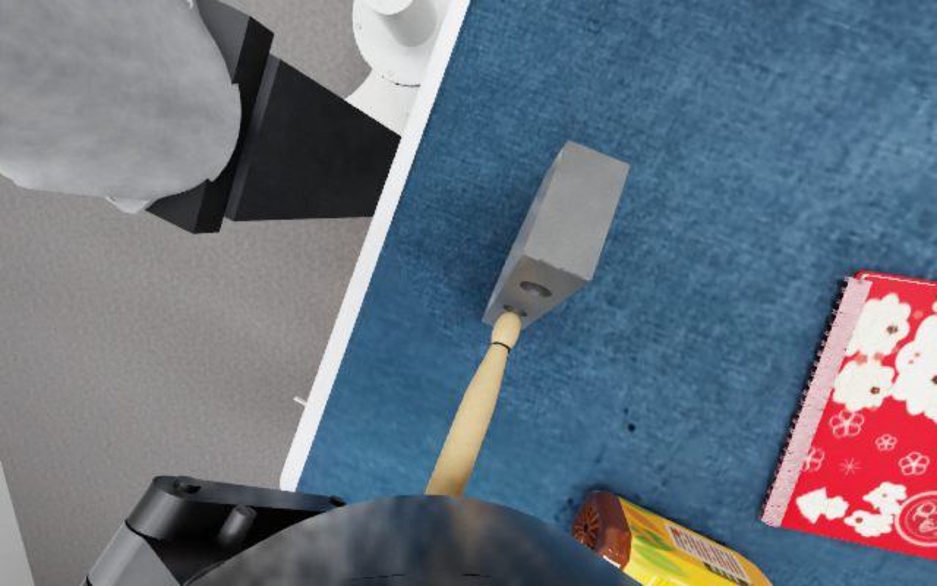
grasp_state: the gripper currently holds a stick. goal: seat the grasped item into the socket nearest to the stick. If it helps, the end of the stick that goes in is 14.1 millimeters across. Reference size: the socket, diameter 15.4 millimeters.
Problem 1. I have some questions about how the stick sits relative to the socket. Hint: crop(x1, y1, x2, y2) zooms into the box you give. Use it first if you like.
crop(450, 250, 600, 400)
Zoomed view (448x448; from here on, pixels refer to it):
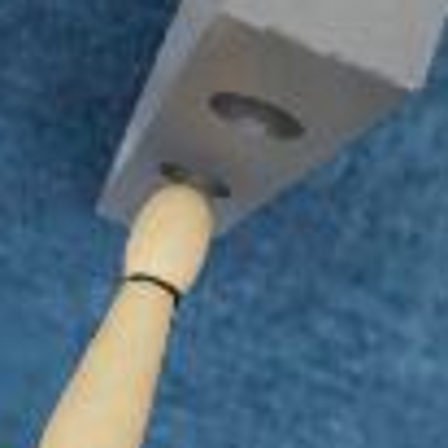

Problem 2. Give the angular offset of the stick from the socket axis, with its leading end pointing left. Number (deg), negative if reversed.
0

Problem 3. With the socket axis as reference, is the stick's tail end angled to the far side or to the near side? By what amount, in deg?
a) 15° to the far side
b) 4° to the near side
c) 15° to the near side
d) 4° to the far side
c

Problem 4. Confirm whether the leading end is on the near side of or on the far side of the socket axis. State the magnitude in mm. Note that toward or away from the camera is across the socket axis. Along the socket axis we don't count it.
Unclear from this view: probably between 13.0 mm to the near side and 1.0 mm to the far side. A closer look or another angle would help.

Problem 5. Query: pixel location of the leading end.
(188, 190)

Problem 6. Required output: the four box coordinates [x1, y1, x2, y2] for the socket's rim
[157, 163, 231, 197]

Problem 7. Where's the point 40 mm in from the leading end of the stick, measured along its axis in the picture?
(115, 384)

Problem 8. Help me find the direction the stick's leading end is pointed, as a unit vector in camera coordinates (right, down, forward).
[0.37, -0.79, 0.49]

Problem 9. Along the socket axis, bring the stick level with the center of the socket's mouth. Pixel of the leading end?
(197, 168)

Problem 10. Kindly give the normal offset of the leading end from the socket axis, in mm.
9.6 mm
